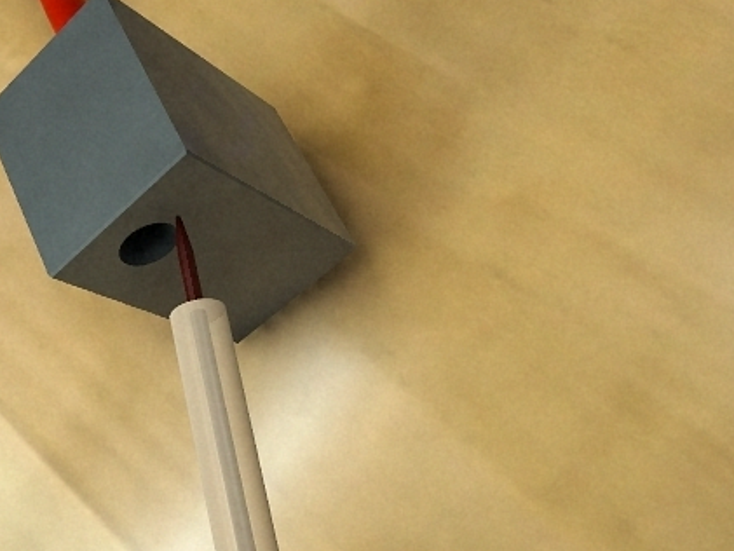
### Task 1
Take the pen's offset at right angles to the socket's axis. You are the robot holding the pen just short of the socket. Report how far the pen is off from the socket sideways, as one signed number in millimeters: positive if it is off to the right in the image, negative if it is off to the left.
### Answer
+5.7 mm
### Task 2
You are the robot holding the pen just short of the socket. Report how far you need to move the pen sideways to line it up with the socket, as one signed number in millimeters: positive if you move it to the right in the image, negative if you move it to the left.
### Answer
-5.7 mm
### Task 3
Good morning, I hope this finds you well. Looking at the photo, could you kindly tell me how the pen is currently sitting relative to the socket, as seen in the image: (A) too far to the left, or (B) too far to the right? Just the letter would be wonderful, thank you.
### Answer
B
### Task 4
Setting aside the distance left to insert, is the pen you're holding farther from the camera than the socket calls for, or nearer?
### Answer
Nearer
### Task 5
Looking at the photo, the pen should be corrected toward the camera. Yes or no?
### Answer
No
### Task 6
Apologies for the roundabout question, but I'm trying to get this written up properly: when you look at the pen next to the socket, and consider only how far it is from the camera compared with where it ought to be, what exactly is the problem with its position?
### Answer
It's too close to the camera
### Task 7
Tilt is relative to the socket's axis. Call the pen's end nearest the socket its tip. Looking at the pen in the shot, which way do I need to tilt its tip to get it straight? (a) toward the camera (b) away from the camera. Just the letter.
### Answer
b
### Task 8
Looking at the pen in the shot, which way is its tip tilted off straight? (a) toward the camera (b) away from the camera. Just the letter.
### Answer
a
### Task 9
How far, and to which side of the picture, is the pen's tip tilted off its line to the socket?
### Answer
13° to the right
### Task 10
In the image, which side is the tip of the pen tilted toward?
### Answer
Right
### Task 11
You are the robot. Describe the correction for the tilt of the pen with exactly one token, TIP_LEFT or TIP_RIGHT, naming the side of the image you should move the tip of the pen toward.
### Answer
TIP_LEFT
